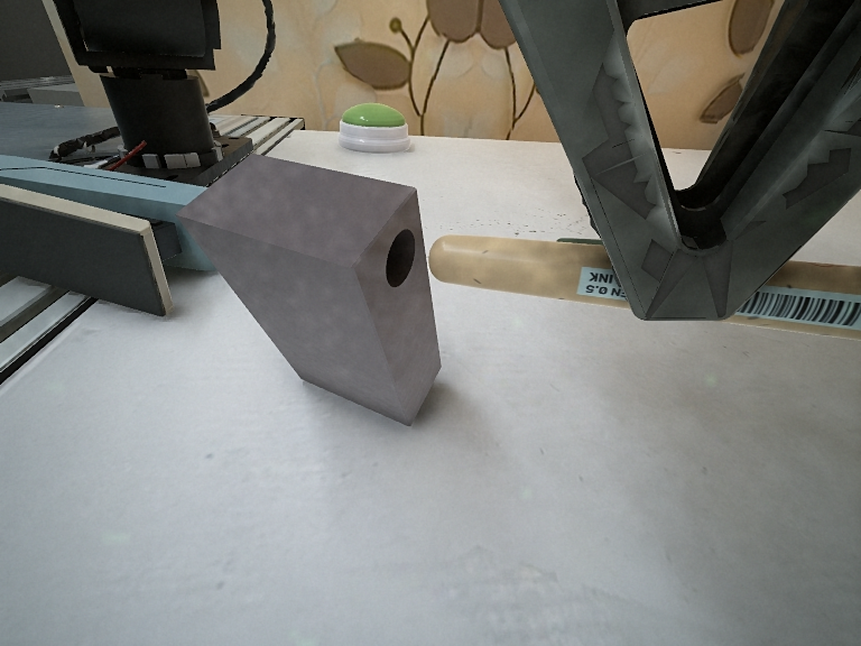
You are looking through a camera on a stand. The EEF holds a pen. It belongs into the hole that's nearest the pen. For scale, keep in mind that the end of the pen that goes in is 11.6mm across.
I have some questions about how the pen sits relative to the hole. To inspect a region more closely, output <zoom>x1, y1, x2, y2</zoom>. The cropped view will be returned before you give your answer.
<zoom>310, 90, 660, 440</zoom>
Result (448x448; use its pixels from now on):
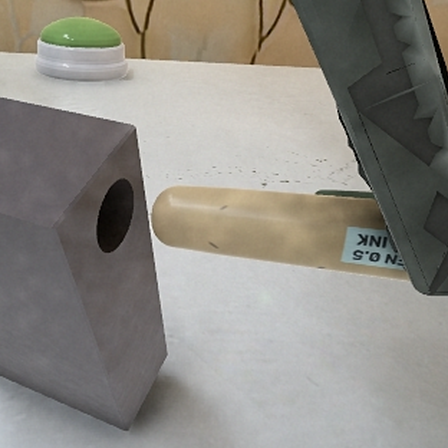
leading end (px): [153, 214]
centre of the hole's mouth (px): [116, 216]
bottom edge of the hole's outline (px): [106, 253]
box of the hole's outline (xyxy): [96, 178, 134, 253]
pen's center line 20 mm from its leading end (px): [272, 227]
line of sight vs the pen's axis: 74 deg
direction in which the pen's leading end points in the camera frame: [-0.96, -0.15, 0.25]
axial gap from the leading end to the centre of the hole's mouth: 4.3 mm
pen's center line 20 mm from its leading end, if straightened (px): [267, 245]
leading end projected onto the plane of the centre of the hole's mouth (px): [131, 208]
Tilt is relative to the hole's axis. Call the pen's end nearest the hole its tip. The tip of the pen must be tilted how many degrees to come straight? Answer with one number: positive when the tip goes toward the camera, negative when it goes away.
-6°
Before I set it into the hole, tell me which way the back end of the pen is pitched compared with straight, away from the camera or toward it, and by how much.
Away from the camera by 6°
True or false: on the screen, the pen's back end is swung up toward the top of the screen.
True
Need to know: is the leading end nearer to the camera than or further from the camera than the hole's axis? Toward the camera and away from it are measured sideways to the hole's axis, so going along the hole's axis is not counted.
further
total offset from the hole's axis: 5.3 mm
